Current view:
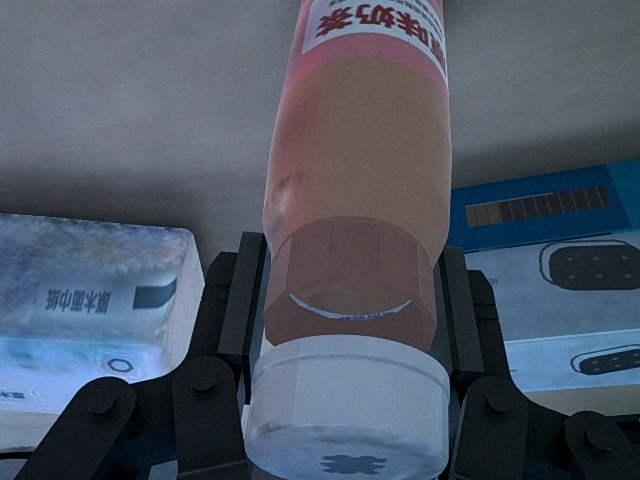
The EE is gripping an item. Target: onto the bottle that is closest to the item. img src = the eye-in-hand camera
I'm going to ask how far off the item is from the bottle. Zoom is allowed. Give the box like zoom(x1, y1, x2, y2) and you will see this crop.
zoom(230, 160, 550, 480)
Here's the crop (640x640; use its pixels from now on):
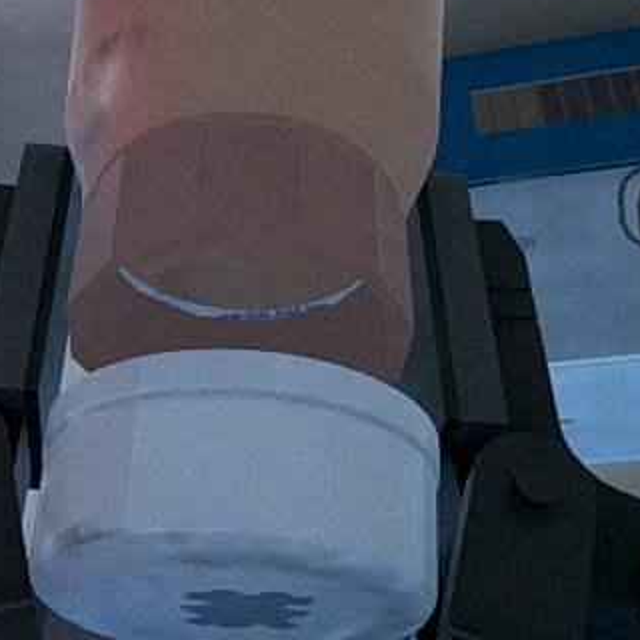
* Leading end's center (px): (240, 440)
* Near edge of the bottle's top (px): (239, 235)
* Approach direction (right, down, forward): [0.06, -0.73, 0.68]
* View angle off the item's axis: 66°
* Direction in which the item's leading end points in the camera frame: [0.08, -0.79, 0.60]
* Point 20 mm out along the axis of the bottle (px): (231, 534)
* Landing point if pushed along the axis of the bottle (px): (241, 405)

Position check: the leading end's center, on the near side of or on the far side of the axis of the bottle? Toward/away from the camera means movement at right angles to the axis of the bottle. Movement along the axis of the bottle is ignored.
Far side

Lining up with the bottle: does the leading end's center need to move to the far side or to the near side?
Near side

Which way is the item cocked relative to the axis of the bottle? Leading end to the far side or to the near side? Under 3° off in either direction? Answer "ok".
Near side
